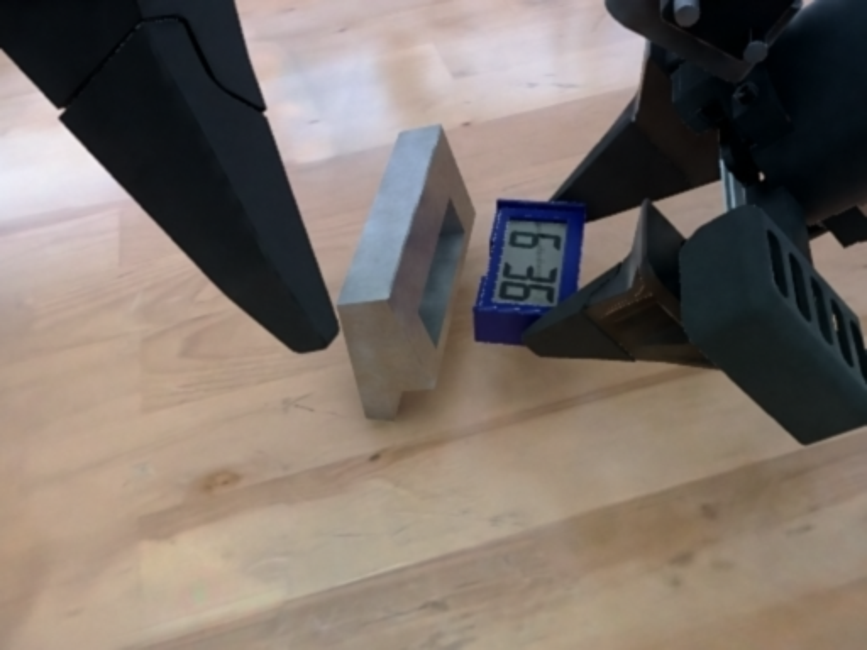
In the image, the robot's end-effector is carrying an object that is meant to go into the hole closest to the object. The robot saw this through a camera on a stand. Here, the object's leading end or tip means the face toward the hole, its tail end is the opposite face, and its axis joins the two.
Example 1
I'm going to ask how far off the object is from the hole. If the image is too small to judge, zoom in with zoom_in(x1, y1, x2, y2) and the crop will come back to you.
zoom_in(370, 80, 650, 360)
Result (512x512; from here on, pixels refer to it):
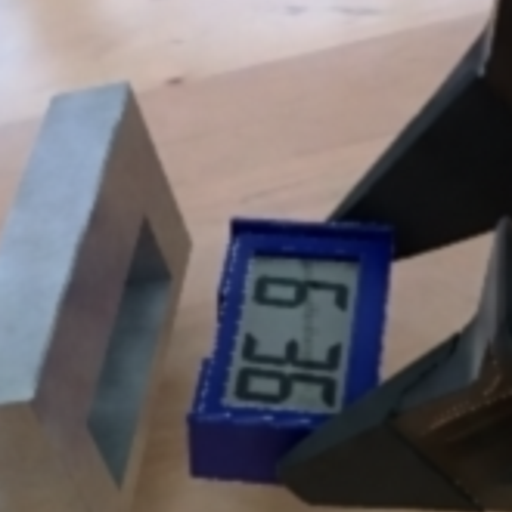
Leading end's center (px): [210, 341]
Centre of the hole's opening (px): [133, 346]
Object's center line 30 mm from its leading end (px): [360, 352]
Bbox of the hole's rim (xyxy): [85, 211, 172, 493]
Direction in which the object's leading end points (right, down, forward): [-0.98, -0.08, 0.18]
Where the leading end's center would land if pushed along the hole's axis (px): [136, 350]
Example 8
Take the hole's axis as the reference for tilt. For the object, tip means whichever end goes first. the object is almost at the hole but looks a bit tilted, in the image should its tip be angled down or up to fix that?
its tip should be angled down.
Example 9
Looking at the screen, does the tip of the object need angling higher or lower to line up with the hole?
Lower
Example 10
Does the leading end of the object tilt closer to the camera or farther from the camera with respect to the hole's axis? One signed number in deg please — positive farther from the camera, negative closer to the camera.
-10
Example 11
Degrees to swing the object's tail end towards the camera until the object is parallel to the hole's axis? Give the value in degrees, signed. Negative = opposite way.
10
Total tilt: 15 degrees
